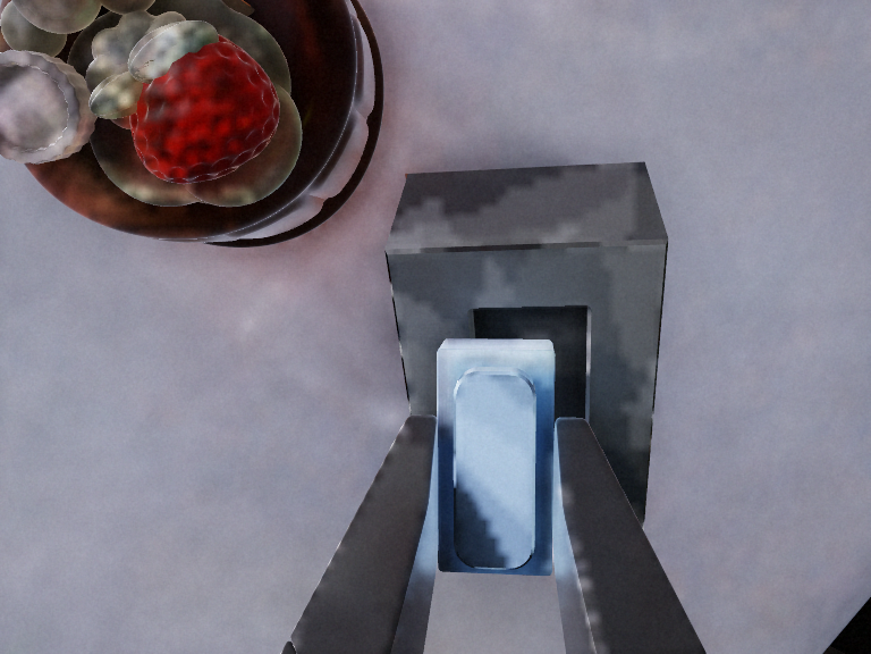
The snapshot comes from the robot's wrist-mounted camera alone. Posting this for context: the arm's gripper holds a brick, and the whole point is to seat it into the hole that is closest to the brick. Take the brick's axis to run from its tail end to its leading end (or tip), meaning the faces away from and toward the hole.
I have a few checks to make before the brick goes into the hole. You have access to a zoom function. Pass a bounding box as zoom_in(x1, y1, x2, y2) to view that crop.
zoom_in(280, 250, 680, 650)
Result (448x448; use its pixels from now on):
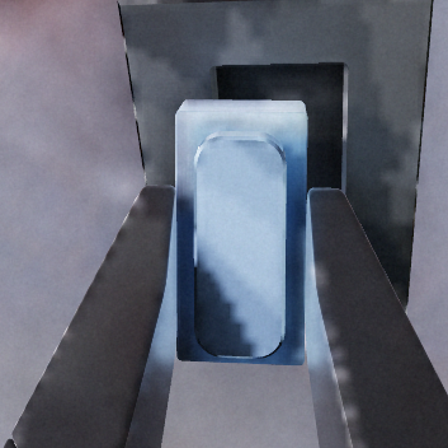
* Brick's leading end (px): [242, 218]
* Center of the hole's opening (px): [281, 162]

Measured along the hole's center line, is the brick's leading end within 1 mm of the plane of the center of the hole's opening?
No
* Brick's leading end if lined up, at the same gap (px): [281, 220]
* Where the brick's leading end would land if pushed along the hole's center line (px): [245, 160]

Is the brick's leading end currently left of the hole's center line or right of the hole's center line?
Left

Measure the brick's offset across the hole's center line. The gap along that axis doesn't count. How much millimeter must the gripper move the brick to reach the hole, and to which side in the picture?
5 mm to the right

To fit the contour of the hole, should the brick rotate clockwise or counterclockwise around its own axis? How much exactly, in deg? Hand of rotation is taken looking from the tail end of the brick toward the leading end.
2° counterclockwise

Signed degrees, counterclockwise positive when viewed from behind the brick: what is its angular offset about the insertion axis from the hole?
-2

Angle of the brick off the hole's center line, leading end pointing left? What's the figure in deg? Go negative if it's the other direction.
0

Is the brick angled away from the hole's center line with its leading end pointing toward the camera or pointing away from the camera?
Away
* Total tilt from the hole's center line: 29°
